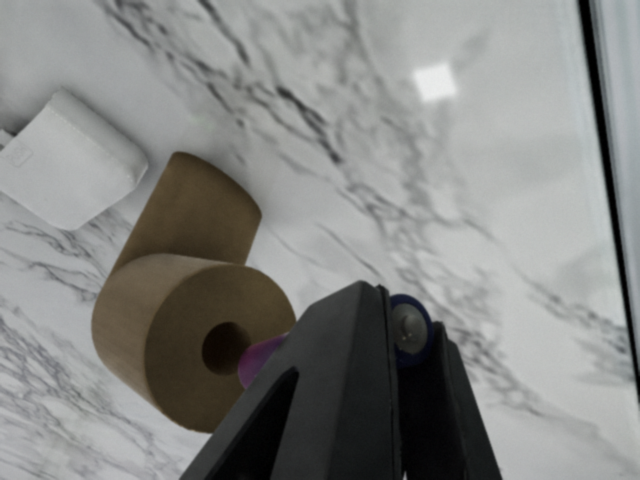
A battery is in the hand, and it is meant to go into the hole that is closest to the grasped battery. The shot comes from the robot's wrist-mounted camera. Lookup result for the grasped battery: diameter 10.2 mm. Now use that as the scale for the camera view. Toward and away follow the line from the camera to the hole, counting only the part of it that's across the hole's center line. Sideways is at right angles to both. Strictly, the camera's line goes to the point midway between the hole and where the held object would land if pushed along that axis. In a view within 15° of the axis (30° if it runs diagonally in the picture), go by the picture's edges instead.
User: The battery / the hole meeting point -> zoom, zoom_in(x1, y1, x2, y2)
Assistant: zoom_in(140, 270, 330, 460)
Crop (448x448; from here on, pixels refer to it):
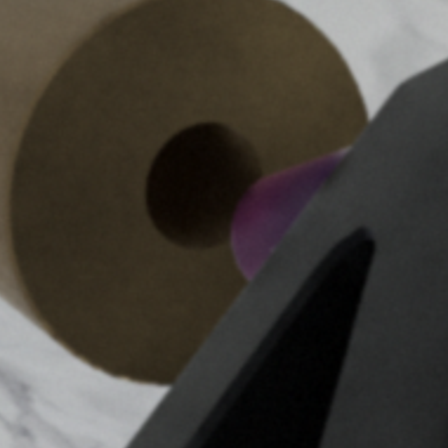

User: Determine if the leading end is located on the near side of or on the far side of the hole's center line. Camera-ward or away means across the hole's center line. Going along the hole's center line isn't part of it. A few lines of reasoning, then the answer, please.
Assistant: Leading end at (282, 237), hole at (205, 185)
Gap along the axis ≈ 19.2 mm
Pushed straight in, it lands at (185, 193)
Its miss has a component of 14.5 px to the near side
Scale that way ≈ 9.5 px/mm
Offset = 14.5 / 9.5 = 1.5 mm
So: near side

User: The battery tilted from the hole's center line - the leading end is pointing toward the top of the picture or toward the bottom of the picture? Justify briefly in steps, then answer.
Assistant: Leading end at (282, 237)
10 mm back along its center line: (344, 219)
If it were straight, that would be at (343, 264)
The difference has a component of 42.3 px toward the top of the picture
At about 13.31 px/mm, that's 42.3 / 13.31 = 3.2 mm
Its rear end leans asin(3.2 / 10) = 19° that way, so its leading end points toward the bottom of the picture
So: down
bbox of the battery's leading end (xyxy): [226, 175, 335, 300]
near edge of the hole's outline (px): (152, 162)
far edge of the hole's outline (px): (256, 208)
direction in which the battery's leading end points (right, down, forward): [-0.56, 0.30, 0.77]
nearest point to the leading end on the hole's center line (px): (303, 227)
